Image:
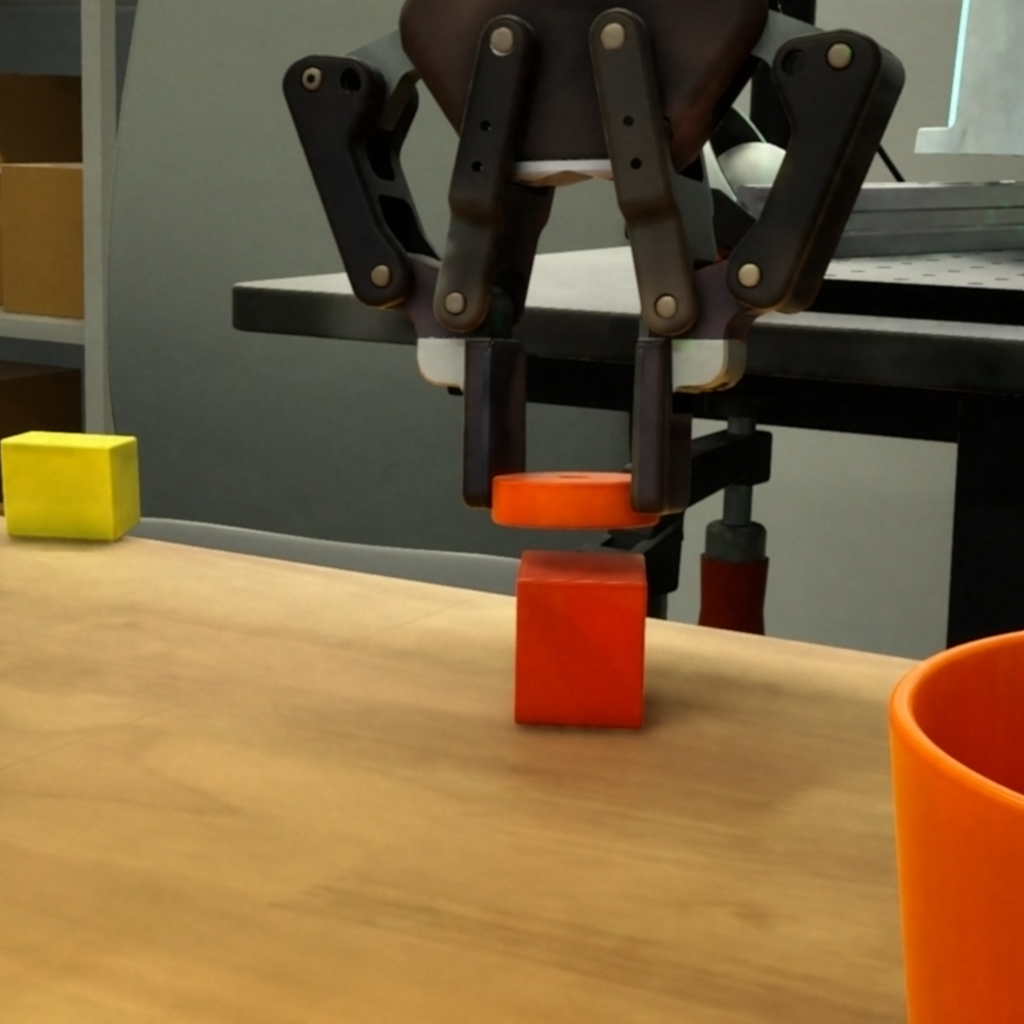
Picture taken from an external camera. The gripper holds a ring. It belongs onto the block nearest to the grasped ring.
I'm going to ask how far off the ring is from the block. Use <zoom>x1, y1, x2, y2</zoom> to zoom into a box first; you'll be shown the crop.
<zoom>410, 430, 690, 710</zoom>
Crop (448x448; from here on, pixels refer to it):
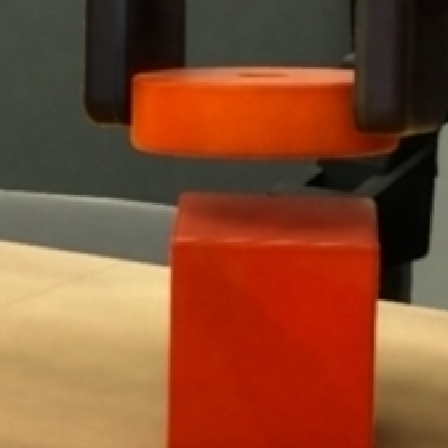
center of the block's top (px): (276, 216)
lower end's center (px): (265, 147)
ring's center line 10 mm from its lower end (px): (265, 75)
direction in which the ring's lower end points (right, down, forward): [-0.01, 1.00, 0.08]
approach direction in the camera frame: [-0.03, 0.98, 0.19]
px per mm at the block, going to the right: 7.2
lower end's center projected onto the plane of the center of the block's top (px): (262, 213)
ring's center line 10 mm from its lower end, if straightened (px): (267, 76)
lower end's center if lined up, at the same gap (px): (278, 150)

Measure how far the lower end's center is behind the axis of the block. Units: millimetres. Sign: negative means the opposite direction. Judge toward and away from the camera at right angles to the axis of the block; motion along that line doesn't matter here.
2

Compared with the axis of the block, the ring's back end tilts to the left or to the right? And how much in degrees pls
left, 1°

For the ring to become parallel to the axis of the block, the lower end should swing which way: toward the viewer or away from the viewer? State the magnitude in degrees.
away, 6°

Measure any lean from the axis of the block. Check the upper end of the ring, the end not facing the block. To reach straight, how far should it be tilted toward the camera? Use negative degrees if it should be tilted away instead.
6°
